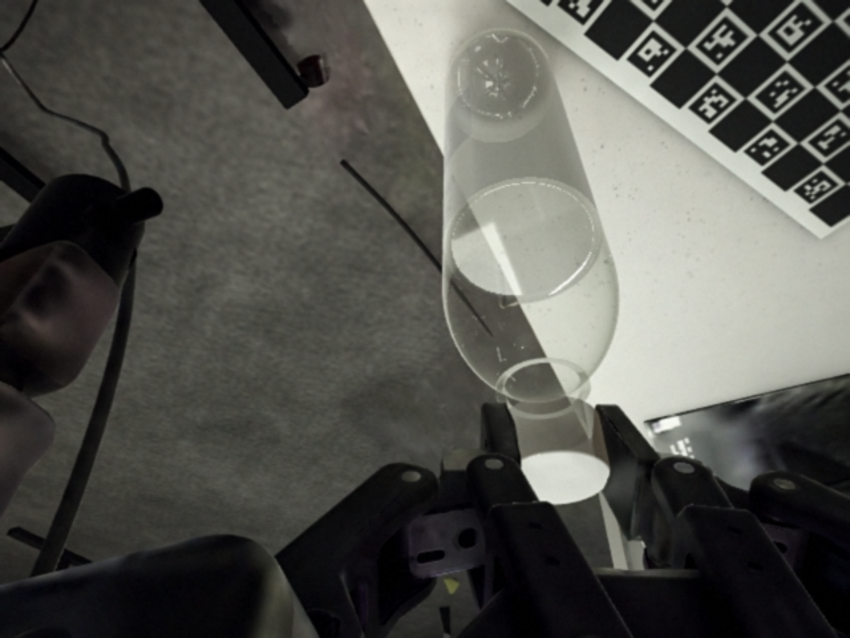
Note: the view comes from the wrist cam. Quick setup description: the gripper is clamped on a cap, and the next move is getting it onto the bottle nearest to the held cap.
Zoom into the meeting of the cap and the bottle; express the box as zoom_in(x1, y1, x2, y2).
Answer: zoom_in(350, 180, 710, 540)
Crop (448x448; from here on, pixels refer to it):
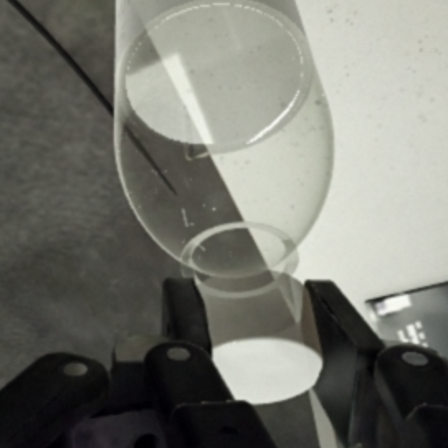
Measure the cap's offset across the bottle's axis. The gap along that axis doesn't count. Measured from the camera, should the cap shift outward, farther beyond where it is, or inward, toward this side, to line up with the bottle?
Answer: Outward
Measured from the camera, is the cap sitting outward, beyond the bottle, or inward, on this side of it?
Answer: Inward
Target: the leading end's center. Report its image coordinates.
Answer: (246, 306)
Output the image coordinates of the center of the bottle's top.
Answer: (239, 265)
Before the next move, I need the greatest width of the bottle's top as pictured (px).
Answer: 119 px
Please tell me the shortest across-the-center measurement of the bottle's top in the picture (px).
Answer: 71 px
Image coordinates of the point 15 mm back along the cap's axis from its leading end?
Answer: (254, 363)
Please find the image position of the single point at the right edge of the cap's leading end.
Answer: (310, 299)
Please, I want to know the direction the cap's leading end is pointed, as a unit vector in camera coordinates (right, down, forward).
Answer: [0.03, -0.71, 0.70]
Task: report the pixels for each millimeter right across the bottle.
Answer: 3.6
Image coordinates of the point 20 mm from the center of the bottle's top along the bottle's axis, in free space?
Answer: (248, 326)
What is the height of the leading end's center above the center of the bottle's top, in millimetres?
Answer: 27 mm
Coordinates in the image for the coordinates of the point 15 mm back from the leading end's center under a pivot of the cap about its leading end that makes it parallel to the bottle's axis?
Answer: (254, 362)
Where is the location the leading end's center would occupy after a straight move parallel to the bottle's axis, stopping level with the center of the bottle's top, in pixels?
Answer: (233, 220)
